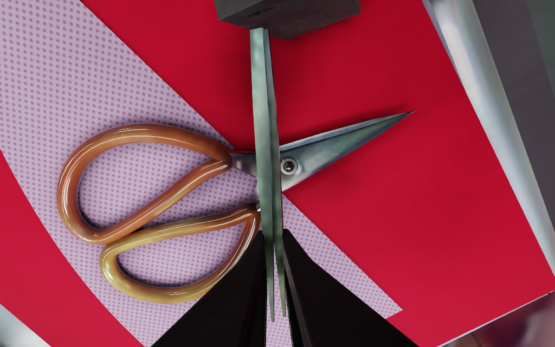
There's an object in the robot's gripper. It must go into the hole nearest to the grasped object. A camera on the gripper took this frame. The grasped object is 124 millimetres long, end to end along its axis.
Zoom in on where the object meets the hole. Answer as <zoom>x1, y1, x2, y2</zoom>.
<zoom>200, 0, 350, 150</zoom>
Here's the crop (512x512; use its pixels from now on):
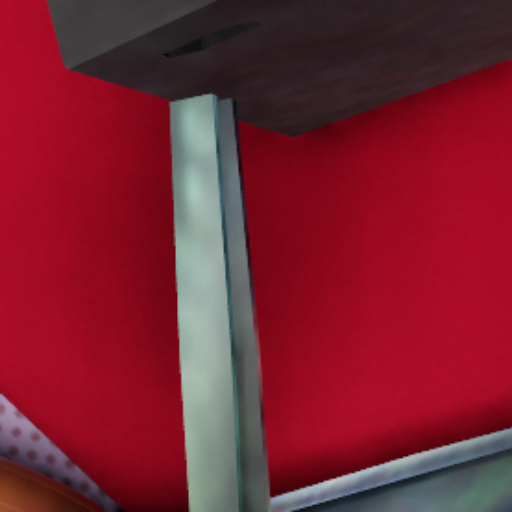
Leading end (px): (202, 98)
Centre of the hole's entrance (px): (211, 39)
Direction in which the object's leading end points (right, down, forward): [-0.06, -0.97, -0.24]
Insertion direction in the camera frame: [-0.22, -0.94, -0.27]
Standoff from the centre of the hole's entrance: 5.0 mm
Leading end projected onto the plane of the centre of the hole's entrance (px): (190, 43)
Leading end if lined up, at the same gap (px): (223, 94)
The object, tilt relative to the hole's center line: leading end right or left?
Right
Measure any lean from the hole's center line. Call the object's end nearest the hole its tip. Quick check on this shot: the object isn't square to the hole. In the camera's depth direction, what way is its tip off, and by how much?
Away from the camera, 2.1°
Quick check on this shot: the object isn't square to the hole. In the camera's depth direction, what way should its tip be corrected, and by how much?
Toward the camera, 2.1°
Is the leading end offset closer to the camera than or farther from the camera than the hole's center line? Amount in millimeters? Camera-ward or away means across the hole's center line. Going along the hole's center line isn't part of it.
Closer, 0.4 mm
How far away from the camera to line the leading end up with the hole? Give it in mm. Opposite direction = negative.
0.4
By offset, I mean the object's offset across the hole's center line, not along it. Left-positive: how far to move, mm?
-2.2 mm
